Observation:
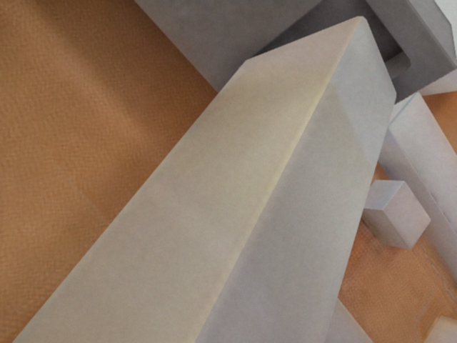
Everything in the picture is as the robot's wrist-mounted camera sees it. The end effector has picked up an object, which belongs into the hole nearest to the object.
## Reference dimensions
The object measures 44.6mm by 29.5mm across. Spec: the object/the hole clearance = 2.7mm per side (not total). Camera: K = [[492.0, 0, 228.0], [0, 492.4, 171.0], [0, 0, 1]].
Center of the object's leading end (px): [318, 76]
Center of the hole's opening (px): [319, 67]
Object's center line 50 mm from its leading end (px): [269, 164]
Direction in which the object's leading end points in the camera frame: [0.38, -0.59, 0.71]
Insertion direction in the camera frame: [0.30, -0.57, 0.77]
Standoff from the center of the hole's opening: 6 mm
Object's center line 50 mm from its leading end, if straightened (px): [287, 158]
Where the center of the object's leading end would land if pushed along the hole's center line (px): [320, 69]
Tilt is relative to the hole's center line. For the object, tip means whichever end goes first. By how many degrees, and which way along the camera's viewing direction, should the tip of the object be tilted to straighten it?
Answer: 4° away from the camera
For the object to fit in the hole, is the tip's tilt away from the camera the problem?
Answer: No
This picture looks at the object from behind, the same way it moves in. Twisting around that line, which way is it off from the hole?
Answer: Clockwise.
